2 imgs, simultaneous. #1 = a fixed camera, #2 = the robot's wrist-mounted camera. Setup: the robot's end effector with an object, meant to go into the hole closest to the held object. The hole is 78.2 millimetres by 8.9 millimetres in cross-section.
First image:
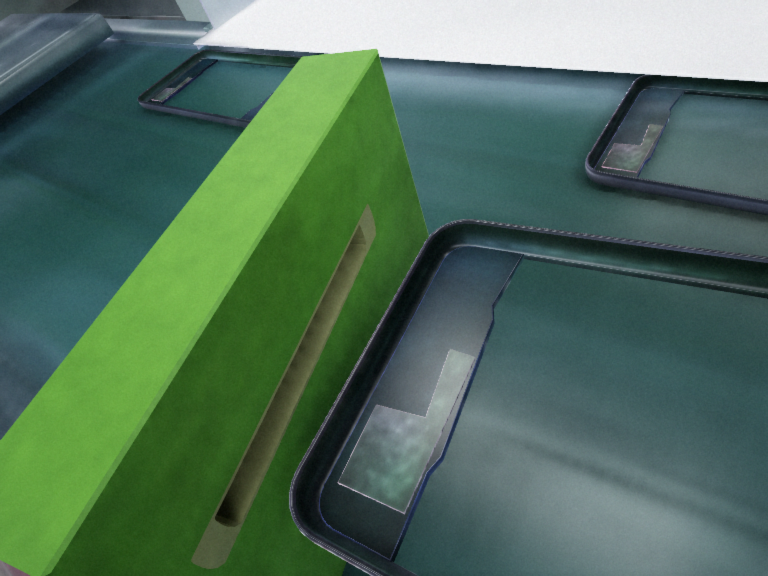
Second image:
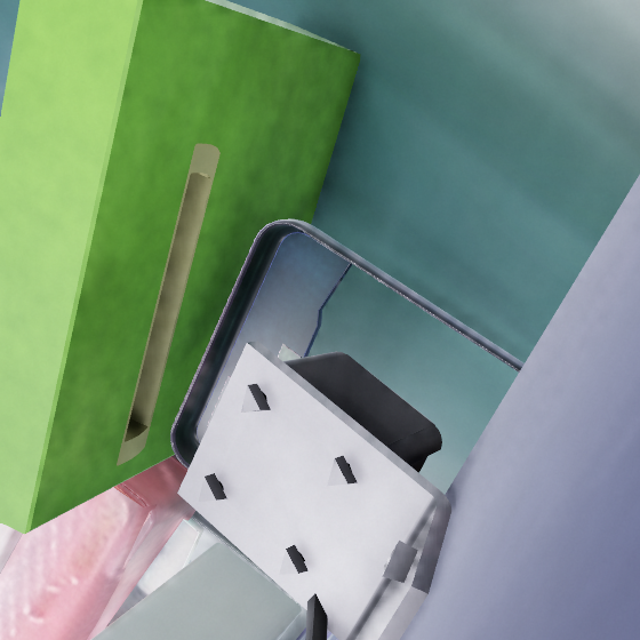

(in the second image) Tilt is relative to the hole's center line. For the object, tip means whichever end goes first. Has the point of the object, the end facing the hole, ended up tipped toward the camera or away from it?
Toward the camera
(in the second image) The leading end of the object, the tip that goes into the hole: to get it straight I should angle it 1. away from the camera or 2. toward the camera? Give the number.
1
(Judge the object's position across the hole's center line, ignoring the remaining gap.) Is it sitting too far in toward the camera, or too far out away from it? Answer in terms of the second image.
Too far in toward the camera
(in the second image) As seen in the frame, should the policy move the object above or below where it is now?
Below
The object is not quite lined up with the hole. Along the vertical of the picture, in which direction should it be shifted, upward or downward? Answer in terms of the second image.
Downward
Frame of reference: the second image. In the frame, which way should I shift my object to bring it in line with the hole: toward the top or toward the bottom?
bottom
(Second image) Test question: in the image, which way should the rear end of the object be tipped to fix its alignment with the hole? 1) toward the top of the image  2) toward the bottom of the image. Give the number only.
1
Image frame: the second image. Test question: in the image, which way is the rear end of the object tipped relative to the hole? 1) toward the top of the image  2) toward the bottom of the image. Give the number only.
2
